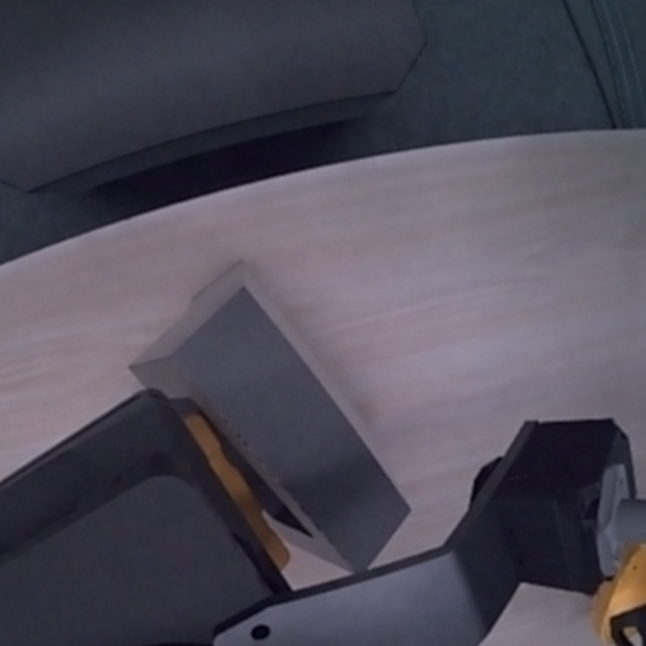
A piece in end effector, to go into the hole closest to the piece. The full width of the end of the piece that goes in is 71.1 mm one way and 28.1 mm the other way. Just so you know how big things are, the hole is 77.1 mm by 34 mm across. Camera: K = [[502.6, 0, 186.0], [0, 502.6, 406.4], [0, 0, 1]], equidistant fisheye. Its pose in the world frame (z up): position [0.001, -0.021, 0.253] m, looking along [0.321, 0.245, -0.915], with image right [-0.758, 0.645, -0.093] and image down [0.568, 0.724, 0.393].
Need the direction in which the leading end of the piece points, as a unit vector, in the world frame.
[-0.67, 0.16, -0.72]

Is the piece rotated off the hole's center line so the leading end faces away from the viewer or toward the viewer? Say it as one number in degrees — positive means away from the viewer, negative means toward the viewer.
16

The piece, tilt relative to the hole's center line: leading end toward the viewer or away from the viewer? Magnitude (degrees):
Away, 16 degrees

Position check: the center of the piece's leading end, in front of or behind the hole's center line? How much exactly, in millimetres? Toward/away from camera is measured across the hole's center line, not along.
Hard to tell from this view: somewhere between 9.0 mm in front and 4.0 mm behind. I'd look again from closer, or from another side.

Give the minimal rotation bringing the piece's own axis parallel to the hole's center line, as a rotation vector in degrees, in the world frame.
[-5, 14, 8]

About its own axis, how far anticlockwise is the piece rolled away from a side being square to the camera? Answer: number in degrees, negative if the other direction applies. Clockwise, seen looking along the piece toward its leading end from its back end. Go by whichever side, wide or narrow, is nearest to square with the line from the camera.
-24

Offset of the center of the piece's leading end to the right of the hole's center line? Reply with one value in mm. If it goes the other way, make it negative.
2.7

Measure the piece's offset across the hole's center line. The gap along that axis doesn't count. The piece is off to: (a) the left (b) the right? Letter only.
b

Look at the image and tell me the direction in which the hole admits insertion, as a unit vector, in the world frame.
[-0.83, 0.00, -0.55]

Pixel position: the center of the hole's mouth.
(239,468)

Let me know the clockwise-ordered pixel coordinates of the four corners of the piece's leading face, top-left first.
(164,419), (201,410), (295,556), (251,549)

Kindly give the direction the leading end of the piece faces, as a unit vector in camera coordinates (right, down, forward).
[0.68, -0.55, 0.48]

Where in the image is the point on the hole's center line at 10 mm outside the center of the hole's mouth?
(222,487)

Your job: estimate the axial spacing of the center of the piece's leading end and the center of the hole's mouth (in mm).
8.8 mm

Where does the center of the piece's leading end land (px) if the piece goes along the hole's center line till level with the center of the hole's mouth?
(245,472)

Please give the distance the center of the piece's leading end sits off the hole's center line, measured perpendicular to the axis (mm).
3.7 mm
